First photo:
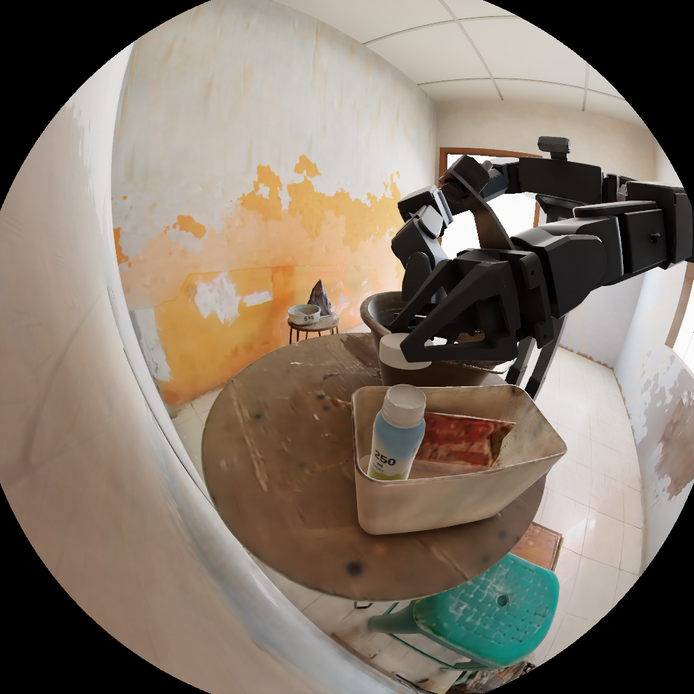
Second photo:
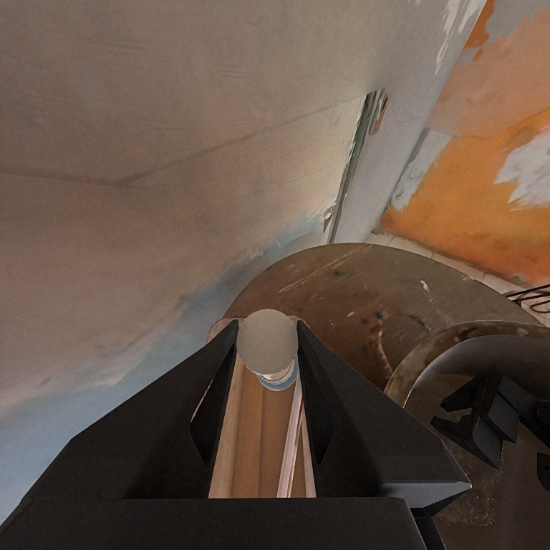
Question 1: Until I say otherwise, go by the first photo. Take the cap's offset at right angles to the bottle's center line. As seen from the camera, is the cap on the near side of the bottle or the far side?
near

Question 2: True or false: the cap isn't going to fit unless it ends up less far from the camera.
False

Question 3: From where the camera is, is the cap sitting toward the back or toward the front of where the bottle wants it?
front

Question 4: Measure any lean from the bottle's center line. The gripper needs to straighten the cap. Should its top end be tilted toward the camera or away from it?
toward

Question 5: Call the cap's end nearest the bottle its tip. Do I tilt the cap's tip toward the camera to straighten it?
No.

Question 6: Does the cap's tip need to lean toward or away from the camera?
It needs to lean away from the camera.

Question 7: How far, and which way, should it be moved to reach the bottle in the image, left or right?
6.3 mm right

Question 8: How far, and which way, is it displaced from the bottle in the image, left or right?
6.3 mm left

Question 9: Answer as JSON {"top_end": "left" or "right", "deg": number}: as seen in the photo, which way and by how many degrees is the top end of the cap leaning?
{"top_end": "left", "deg": 3.5}

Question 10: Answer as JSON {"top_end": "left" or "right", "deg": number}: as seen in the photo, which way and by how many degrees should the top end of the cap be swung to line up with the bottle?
{"top_end": "right", "deg": 3.5}

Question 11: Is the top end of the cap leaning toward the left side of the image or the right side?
Left side
